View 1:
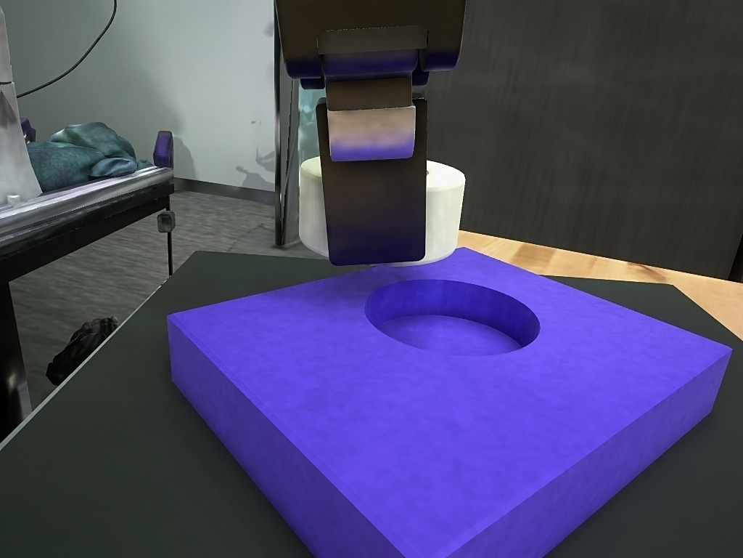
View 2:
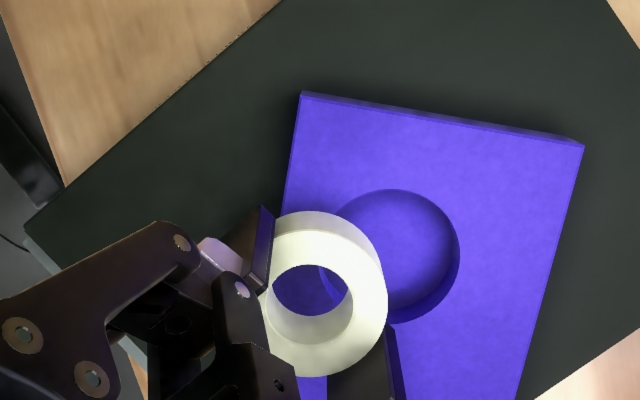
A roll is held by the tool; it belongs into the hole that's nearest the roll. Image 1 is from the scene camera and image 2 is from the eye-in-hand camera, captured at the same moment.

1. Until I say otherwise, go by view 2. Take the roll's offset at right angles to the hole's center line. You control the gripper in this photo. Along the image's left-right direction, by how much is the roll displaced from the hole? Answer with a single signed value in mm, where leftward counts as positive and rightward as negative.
+25.0 mm
